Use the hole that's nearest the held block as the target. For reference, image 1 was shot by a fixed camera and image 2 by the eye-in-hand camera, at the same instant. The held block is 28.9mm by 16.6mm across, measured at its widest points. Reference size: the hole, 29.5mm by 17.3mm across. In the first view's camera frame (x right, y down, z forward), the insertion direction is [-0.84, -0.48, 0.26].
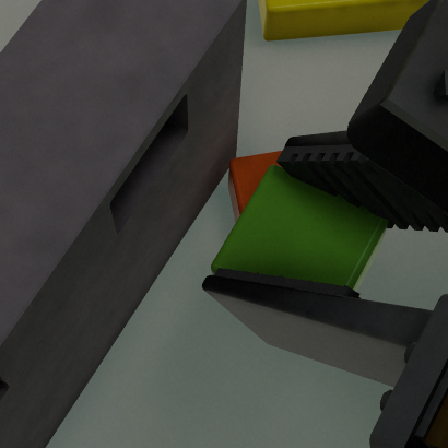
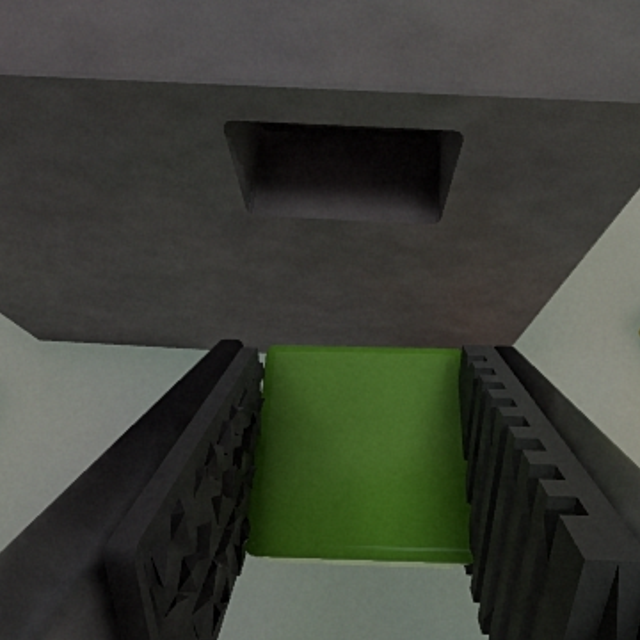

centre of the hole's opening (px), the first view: (151, 165)
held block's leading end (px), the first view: (241, 227)
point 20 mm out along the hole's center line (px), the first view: (233, 209)
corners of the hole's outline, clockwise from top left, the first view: (186, 91), (188, 131), (117, 235), (109, 203)
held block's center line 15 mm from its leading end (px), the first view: (300, 256)
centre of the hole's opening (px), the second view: (343, 178)
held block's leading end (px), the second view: (364, 367)
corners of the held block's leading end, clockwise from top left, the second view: (265, 341), (466, 345), (446, 389), (281, 386)
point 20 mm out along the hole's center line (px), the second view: (332, 307)
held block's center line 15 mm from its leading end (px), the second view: (362, 460)
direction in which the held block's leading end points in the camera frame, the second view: [0.03, -0.91, 0.42]
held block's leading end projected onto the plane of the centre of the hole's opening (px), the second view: (369, 261)
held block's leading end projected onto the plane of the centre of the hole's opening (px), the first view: (166, 186)
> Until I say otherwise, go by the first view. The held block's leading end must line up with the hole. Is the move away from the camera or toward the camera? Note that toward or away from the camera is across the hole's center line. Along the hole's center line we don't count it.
toward
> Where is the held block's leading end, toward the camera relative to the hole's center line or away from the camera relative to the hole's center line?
away
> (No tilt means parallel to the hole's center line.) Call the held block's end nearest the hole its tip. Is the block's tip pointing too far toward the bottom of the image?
Yes
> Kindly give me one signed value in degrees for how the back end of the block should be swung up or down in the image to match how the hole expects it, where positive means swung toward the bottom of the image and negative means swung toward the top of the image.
+3°
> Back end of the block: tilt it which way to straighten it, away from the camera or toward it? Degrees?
Away from the camera, 3°
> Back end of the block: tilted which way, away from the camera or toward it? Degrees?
Toward the camera, 3°
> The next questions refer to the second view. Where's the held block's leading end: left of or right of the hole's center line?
right
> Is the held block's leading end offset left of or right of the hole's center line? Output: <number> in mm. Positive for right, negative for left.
+4.9
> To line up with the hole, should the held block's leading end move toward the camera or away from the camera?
toward
